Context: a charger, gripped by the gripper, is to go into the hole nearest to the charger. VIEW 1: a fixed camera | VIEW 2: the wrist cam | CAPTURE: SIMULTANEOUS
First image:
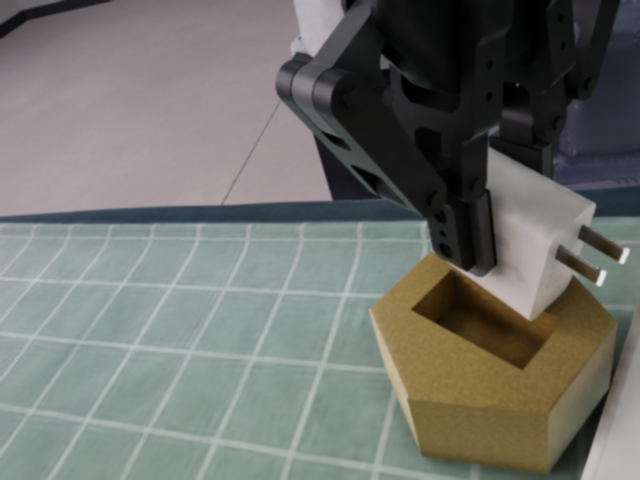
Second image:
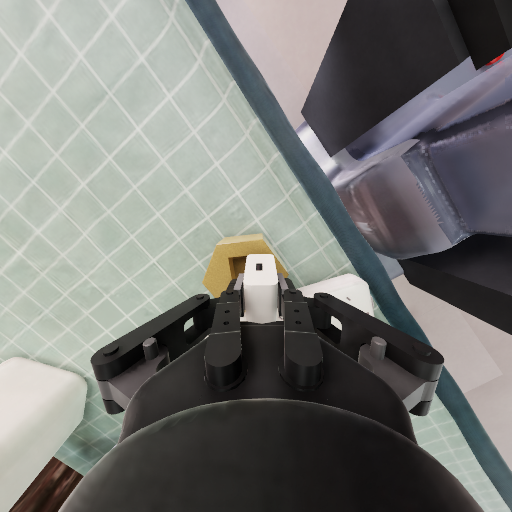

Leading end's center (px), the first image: [496, 271]
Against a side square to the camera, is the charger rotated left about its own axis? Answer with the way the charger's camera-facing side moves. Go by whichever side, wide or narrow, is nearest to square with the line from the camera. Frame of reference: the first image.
Yes
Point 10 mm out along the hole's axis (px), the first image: [481, 297]
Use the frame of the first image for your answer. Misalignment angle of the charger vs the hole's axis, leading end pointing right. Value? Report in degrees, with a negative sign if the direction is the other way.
-8
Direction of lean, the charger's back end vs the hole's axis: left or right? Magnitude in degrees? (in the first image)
Right, 8 deg
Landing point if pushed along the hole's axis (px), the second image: [260, 273]
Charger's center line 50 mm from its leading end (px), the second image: [261, 311]
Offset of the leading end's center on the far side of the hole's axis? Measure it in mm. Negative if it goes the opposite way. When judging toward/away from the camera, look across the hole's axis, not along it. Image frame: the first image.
17.5
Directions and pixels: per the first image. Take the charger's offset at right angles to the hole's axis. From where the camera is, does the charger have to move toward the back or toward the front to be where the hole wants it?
front
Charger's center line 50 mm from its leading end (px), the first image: [512, 182]
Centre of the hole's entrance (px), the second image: [244, 279]
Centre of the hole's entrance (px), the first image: [483, 314]
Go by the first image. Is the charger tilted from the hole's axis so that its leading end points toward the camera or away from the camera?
Away
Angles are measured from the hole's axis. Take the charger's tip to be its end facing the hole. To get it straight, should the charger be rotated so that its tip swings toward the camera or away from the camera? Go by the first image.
Toward the camera
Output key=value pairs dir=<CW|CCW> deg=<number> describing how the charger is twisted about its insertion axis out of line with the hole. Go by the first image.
dir=CW deg=5
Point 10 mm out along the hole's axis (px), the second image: [243, 283]
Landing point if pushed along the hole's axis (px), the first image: [497, 282]
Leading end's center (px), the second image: [260, 275]
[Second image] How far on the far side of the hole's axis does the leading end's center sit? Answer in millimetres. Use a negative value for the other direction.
-9.2
